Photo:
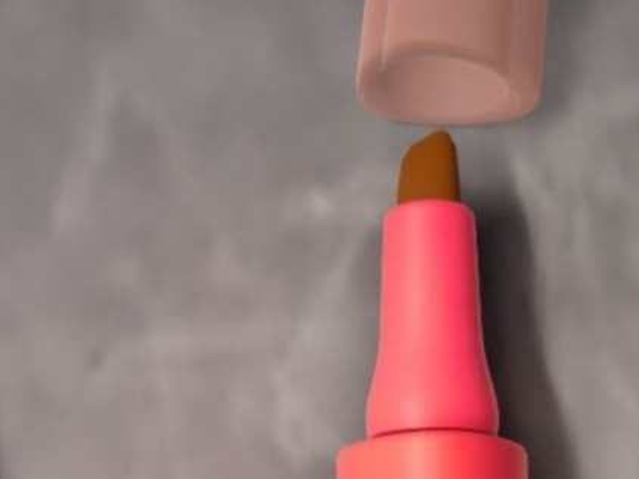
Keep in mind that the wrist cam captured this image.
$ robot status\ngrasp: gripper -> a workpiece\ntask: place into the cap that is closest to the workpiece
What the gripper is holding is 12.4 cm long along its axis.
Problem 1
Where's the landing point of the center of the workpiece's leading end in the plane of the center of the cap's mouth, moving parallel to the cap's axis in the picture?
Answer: (438, 78)
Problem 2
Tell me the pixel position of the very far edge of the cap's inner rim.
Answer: (439, 117)
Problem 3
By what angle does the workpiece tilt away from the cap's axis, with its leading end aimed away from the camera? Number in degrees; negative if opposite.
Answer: 0
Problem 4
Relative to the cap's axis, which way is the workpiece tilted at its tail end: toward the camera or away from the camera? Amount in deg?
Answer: 0°
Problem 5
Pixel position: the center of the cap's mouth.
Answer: (442, 89)
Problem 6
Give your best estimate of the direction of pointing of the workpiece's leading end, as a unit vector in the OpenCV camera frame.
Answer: [-0.01, -1.00, 0.09]
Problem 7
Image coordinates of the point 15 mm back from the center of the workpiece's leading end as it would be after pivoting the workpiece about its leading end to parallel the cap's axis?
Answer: (415, 308)
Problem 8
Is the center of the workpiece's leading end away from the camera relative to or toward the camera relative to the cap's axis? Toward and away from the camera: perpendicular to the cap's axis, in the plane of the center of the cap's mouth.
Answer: toward
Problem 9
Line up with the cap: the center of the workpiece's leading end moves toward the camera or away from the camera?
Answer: away
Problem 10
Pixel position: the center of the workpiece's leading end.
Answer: (433, 129)
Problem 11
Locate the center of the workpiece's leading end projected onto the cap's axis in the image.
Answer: (437, 139)
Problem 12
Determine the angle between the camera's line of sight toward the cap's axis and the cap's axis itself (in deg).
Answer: 65°
